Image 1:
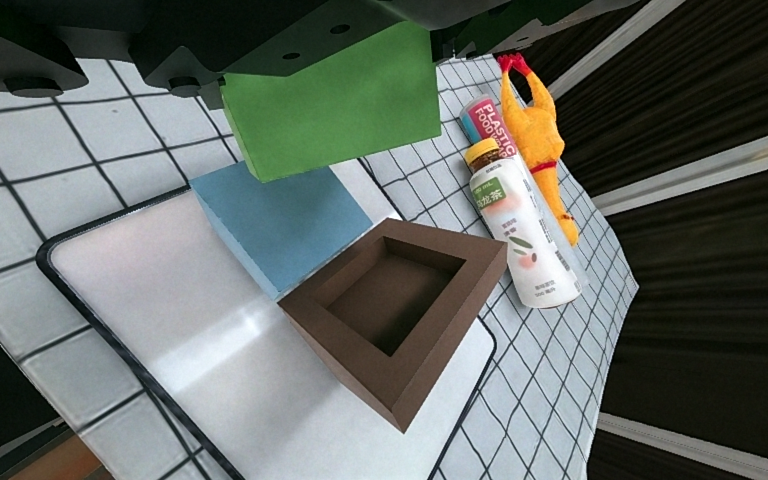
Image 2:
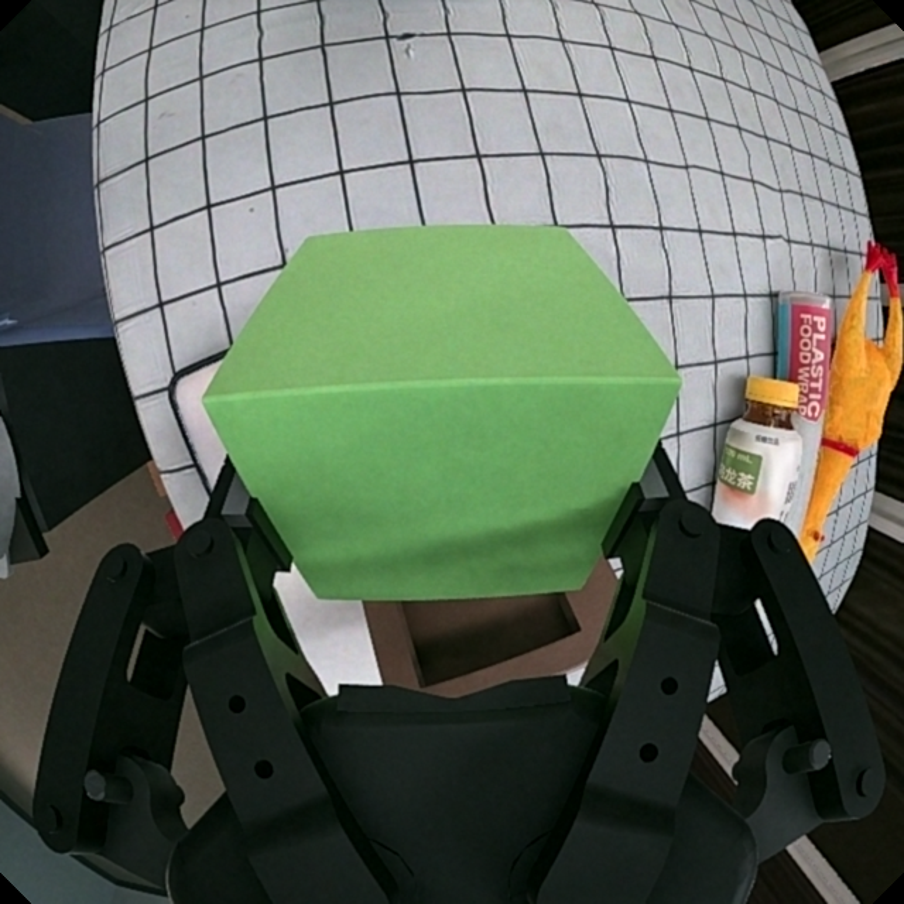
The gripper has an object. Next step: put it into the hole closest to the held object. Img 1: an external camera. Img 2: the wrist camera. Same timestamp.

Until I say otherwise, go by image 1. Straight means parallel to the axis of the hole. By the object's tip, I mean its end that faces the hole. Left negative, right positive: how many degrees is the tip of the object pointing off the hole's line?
-4.4°
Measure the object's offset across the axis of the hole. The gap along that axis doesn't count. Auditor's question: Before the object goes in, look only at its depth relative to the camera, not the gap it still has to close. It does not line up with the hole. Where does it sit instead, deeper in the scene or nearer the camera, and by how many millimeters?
Deeper in the scene, 2 mm
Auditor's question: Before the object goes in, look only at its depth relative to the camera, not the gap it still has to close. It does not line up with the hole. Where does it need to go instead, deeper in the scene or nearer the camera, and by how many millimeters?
Nearer the camera, 2 mm
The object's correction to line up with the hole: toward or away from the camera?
Toward
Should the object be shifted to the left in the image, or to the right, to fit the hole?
It should be shifted to the right.
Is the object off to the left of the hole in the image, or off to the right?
It's off to the left.
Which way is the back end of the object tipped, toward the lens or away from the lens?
Away from the lens
